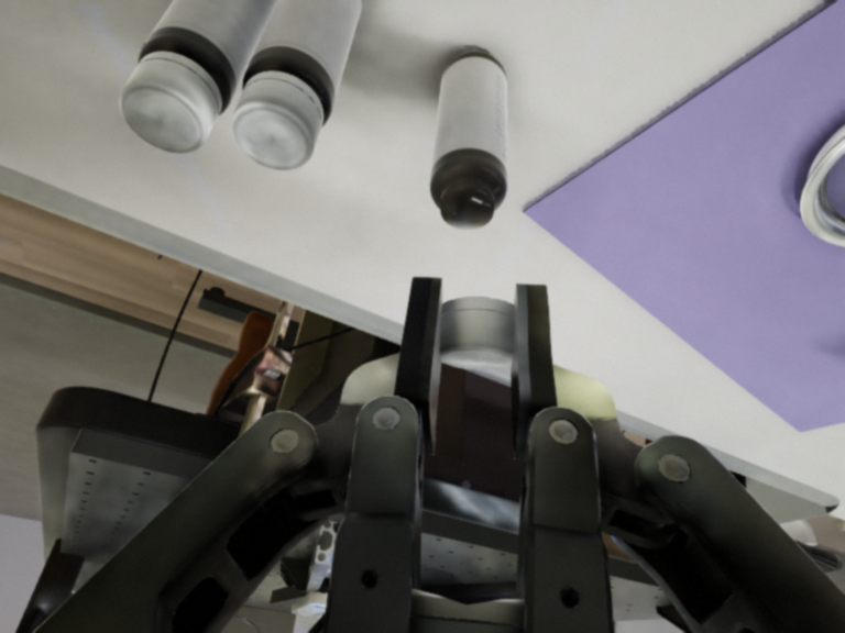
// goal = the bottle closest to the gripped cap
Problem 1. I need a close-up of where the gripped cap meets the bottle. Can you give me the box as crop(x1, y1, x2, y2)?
crop(380, 120, 630, 370)
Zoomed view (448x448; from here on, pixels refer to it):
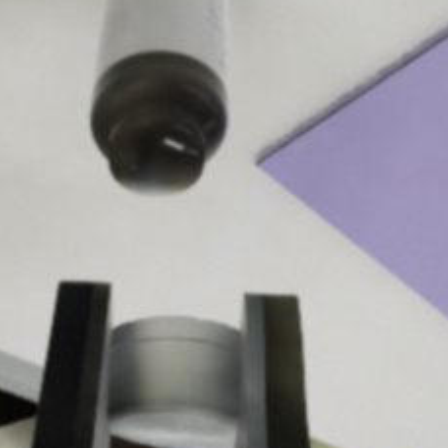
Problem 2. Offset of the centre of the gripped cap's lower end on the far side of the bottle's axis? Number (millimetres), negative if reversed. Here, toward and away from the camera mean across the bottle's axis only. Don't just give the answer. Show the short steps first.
Leading end at [177, 342], bottle at [156, 164]
Gap along the axis ≈ 36.1 mm
Pushed straight on, it lands at [183, 166]
Its miss has a component of 1.5 px further from the camera
Scale that way ≈ 4.31 px/mm
Offset = 1.5 / 4.31 = 0.3 mm
=> 0.3
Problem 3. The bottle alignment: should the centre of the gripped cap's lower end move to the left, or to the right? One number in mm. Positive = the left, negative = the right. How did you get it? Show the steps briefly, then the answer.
Leading end at [177, 342], bottle at [156, 164]
Gap along the axis ≈ 36.1 mm
Pushed straight on, it lands at [183, 166]
Its miss has a component of 27.4 px to the right
Scale that way ≈ 5.98 px/mm
Offset = 27.4 / 5.98 = 4.6 mm
=> 4.6
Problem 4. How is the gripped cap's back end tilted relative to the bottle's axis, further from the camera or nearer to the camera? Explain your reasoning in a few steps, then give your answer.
If it were straight, the gripped cap would be seen about 55° from end-on
It's seen about 70° from end-on
Its back end leans 70 - 55 = 15° further from the camera, so its leading end points nearer to the camera
=> further
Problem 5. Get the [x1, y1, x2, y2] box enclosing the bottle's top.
[108, 127, 204, 197]
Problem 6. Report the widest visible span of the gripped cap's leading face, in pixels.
146 px
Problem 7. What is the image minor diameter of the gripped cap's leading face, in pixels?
50 px
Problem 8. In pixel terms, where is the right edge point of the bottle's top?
[204, 165]
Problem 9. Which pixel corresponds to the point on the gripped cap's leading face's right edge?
[251, 345]
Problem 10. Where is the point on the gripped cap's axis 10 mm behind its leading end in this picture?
[174, 407]
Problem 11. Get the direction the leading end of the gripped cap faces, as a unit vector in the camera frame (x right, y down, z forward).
[0.08, -0.94, 0.33]
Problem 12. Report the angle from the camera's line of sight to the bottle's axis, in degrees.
45°
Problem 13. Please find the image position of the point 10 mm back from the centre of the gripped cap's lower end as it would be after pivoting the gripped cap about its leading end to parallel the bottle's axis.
[175, 400]
